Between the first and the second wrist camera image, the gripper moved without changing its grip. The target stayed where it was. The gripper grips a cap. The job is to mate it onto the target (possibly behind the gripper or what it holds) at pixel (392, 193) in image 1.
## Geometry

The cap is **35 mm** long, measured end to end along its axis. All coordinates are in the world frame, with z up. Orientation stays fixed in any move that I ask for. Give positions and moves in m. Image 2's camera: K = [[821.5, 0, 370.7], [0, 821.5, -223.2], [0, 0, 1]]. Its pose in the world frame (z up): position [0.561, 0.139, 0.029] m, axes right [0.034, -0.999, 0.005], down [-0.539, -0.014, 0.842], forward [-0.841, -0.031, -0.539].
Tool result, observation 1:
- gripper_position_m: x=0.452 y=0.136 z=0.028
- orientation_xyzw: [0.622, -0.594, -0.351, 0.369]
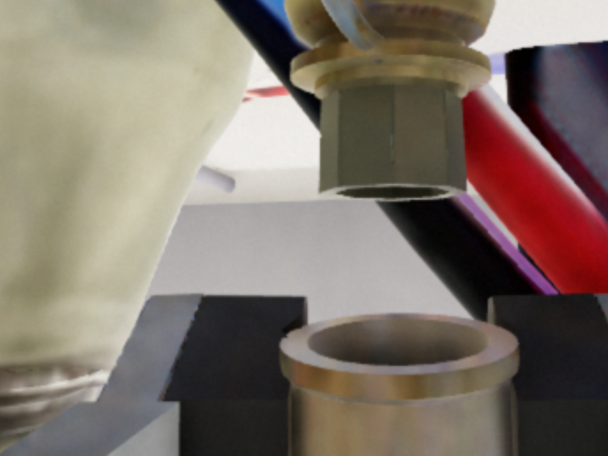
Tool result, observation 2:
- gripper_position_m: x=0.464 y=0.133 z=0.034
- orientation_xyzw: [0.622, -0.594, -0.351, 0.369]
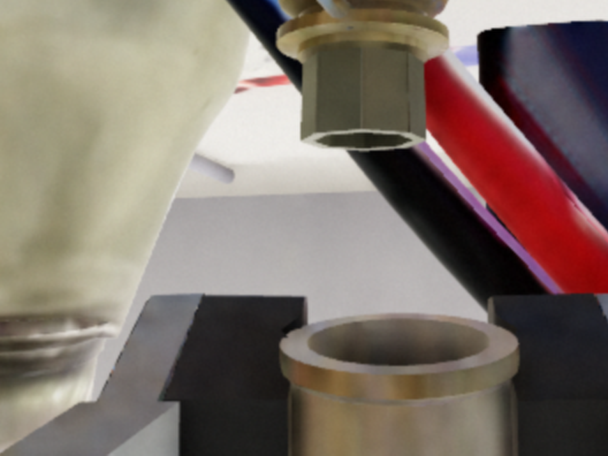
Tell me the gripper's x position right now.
0.464

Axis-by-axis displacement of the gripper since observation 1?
x=0.012 y=-0.003 z=0.006
